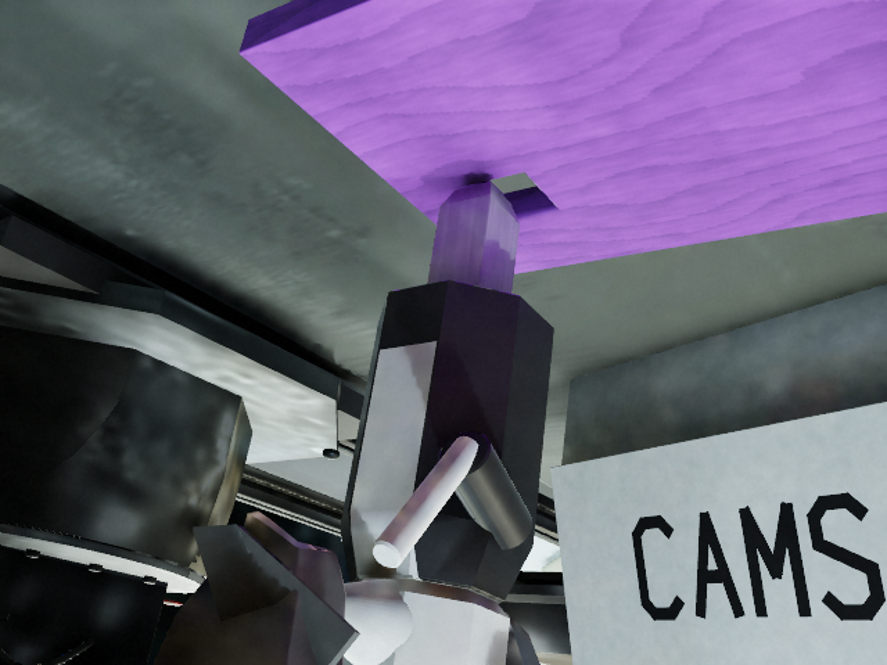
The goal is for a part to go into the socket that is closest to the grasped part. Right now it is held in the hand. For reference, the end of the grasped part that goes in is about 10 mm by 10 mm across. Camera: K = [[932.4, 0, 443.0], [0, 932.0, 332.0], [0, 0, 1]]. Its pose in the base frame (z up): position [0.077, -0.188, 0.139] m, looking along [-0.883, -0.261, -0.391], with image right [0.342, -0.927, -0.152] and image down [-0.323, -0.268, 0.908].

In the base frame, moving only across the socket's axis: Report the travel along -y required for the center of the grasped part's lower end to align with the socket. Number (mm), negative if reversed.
6

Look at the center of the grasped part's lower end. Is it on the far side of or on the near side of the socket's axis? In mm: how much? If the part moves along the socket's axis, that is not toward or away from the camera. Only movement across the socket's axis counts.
4 mm to the near side

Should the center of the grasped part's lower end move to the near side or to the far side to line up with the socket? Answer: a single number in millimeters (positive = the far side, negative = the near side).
4

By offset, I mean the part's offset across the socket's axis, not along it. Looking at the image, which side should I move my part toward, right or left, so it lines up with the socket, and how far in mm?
Right, 5 mm

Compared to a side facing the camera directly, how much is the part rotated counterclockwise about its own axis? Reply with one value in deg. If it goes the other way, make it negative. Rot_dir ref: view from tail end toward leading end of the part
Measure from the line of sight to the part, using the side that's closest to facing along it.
36

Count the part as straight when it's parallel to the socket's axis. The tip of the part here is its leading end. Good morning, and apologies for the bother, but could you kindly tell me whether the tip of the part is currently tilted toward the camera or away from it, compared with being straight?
Away

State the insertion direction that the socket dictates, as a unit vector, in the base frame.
[0.00, 0.00, -1.00]

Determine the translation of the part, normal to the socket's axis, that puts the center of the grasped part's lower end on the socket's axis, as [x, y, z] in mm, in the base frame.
[-2.0, -5.8, 0.0]

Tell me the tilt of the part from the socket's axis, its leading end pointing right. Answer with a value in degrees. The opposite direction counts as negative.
-1

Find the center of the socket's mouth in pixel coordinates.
[511, 199]

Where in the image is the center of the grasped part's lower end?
[482, 196]

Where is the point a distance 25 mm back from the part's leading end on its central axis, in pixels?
[463, 328]

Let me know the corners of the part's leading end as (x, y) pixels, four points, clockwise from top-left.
[449, 188], [491, 177], [515, 204], [474, 213]

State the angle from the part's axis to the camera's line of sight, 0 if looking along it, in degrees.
56

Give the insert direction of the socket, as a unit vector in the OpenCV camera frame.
[0.15, -0.91, 0.39]

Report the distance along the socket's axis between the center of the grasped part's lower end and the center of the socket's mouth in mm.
3 mm

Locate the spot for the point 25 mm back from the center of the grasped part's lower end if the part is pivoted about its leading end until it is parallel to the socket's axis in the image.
[461, 331]

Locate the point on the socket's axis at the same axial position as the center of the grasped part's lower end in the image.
[509, 211]

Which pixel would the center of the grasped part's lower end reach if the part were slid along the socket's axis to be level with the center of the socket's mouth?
[484, 183]

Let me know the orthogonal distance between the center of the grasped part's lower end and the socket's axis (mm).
6
